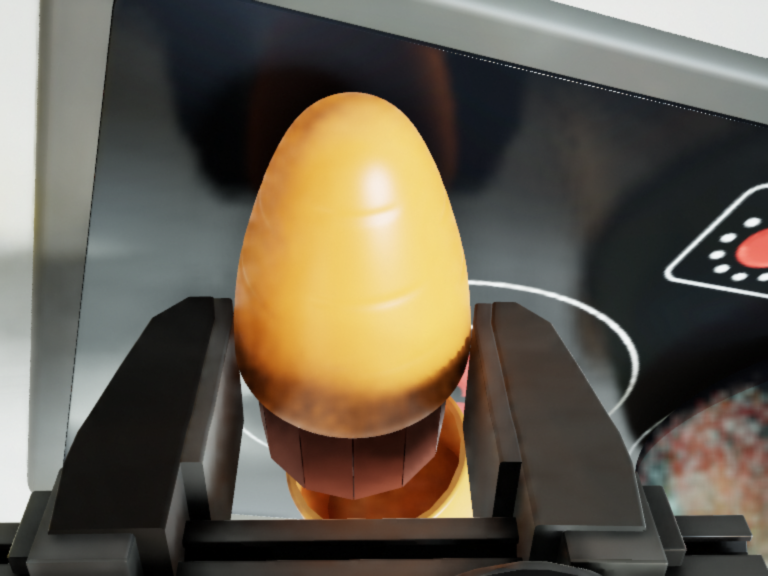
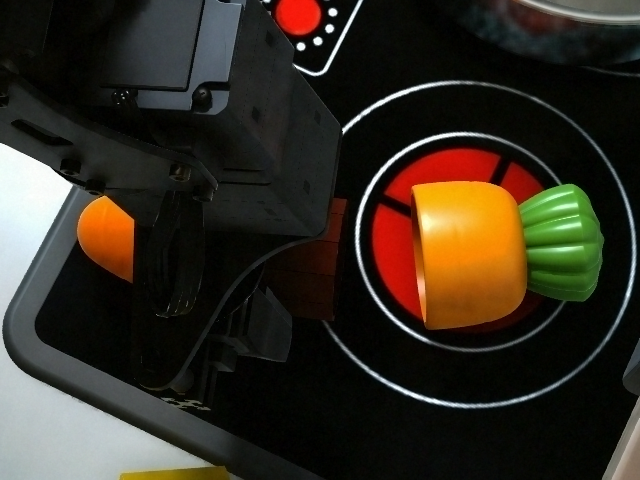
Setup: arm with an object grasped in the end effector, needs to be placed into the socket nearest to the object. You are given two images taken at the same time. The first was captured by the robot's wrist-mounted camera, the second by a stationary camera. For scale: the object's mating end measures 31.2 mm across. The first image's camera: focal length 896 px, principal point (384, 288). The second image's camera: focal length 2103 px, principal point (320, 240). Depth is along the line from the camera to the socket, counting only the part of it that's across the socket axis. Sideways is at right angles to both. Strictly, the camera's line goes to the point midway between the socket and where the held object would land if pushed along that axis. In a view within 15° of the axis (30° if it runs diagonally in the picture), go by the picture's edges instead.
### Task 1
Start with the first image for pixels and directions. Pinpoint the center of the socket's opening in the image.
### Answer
(375, 450)

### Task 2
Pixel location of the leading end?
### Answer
(353, 416)

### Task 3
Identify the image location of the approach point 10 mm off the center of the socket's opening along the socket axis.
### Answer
(364, 425)

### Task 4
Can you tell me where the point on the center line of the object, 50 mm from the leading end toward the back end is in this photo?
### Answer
(353, 218)

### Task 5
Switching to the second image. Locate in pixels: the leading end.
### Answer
(341, 260)

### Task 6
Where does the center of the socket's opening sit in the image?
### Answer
(418, 258)

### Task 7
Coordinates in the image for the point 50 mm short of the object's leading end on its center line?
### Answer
(148, 235)

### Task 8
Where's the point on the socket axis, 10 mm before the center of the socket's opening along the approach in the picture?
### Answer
(380, 261)

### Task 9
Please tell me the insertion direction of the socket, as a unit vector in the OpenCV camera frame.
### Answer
[0.99, -0.10, 0.01]

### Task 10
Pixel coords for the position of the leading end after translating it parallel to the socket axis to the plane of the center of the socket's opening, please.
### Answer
(419, 252)

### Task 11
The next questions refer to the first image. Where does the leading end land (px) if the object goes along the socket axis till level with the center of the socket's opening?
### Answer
(377, 468)

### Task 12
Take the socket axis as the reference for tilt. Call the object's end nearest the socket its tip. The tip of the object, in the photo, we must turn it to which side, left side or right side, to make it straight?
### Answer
right

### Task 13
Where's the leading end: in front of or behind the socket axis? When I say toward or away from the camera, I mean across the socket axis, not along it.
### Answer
in front

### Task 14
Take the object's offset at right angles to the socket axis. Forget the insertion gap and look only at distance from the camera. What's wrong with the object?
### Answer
Too close to the camera.
